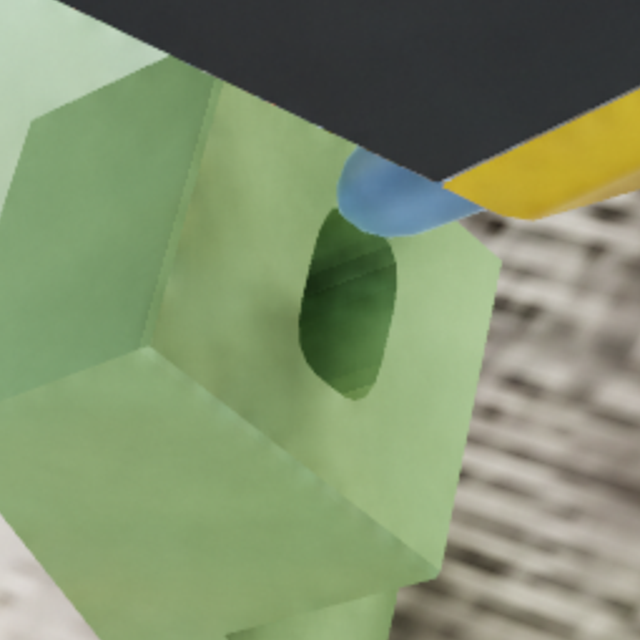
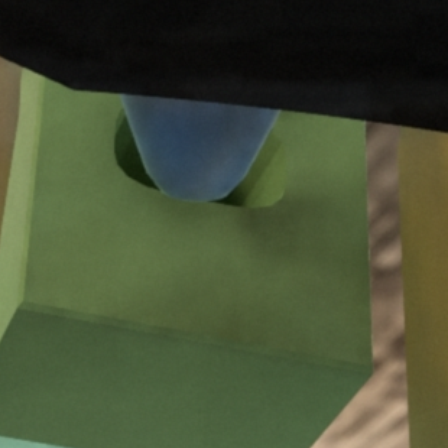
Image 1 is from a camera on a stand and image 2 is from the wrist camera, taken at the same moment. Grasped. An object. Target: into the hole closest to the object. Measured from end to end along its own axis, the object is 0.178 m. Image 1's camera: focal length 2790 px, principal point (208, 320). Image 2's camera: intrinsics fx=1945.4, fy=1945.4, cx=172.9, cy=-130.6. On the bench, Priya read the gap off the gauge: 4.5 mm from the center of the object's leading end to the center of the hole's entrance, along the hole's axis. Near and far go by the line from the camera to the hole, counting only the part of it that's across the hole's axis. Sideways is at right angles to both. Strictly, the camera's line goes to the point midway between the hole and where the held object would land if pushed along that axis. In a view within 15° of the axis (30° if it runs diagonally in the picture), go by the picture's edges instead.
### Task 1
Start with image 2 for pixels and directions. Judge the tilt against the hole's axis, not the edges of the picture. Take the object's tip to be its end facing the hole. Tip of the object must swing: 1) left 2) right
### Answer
1
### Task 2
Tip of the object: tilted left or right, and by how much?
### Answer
Right by 14.9°
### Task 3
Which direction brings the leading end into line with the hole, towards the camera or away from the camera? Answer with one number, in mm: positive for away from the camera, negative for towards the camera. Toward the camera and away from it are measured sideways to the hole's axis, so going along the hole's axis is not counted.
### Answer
6.4
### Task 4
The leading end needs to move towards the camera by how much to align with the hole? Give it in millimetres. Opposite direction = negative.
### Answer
-6.4
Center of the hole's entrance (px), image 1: (349, 302)
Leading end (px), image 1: (343, 211)
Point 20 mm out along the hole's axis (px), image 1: (582, 217)
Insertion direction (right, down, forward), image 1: [-0.71, 0.26, 0.66]
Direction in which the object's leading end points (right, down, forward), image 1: [-0.77, 0.44, 0.47]
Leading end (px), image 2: (193, 187)
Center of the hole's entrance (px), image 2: (201, 153)
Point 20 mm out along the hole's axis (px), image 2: (290, 3)
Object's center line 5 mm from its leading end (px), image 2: (196, 147)
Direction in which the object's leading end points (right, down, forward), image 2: [-0.04, 0.70, 0.72]
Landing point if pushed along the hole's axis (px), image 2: (175, 218)
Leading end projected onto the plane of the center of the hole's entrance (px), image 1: (294, 230)
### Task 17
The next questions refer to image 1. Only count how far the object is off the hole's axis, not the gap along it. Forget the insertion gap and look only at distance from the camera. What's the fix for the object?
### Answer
Move it away from the camera.
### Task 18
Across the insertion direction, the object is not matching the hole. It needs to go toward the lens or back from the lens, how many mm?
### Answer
Back from the lens, 2.8 mm.
